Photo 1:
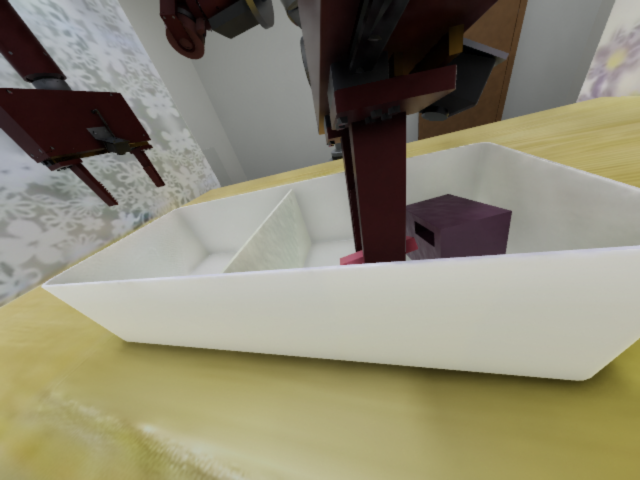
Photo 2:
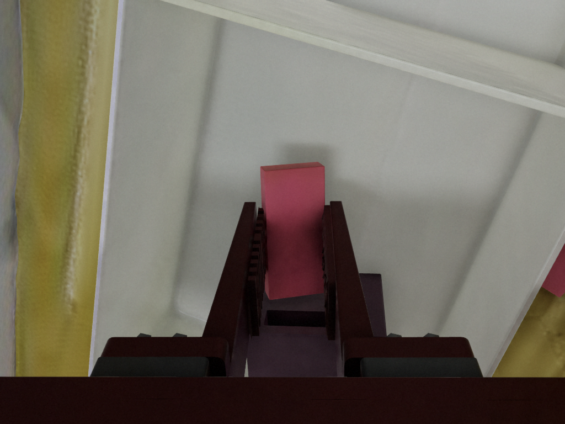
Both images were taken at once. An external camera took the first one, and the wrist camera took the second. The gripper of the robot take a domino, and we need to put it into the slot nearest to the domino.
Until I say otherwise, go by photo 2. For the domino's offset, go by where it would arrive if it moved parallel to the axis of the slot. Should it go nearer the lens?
Yes

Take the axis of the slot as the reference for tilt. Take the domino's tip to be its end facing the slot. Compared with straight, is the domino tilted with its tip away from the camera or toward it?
It's tilted with its tip toward the camera.

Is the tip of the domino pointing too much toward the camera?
Yes

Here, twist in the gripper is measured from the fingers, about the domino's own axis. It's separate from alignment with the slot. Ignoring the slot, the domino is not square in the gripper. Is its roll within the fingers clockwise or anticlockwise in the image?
Anticlockwise

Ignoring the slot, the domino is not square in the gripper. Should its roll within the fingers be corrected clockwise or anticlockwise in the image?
Clockwise

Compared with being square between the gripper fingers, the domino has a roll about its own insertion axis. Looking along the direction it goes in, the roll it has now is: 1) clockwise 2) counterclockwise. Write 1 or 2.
2

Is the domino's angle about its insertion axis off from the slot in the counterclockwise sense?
Yes.

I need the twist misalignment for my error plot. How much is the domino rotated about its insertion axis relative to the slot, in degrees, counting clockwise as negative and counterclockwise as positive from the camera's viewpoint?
20°

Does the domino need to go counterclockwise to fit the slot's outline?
No
